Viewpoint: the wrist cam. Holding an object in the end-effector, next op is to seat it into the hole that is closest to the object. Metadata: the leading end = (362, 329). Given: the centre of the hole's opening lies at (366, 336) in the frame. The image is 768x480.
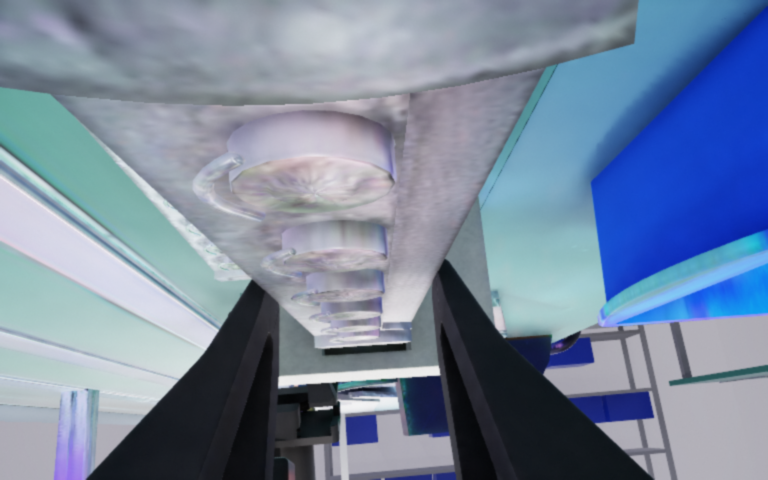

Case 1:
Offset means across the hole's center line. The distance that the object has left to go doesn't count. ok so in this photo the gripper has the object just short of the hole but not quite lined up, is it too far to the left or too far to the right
too far to the left
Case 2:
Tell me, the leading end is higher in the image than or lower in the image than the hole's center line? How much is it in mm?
0.1 mm higher
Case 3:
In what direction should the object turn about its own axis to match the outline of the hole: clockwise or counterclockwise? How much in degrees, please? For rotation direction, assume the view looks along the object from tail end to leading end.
0 degrees
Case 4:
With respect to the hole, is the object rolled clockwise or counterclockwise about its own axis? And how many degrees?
0 degrees
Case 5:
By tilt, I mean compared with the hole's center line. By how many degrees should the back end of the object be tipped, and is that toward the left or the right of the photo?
2°, toward the right.
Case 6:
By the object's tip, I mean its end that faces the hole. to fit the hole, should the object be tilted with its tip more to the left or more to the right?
left
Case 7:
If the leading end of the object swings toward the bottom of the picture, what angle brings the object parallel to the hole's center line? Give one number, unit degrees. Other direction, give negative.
4
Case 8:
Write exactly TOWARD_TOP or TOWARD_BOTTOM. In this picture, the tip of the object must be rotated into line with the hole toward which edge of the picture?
TOWARD_BOTTOM
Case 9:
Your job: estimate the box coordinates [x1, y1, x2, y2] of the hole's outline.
[320, 317, 411, 355]
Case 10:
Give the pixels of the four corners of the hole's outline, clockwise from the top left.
(320, 323), (408, 317), (411, 350), (322, 355)
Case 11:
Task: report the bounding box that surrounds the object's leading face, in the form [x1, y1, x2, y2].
[315, 309, 409, 348]
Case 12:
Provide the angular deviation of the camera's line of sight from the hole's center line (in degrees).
9
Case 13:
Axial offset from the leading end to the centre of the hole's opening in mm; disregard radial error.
Unclear from nearly end-on: probably 0 to 27 mm. A side view would settle it.
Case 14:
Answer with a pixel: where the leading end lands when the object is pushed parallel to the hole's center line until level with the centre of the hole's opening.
(362, 336)
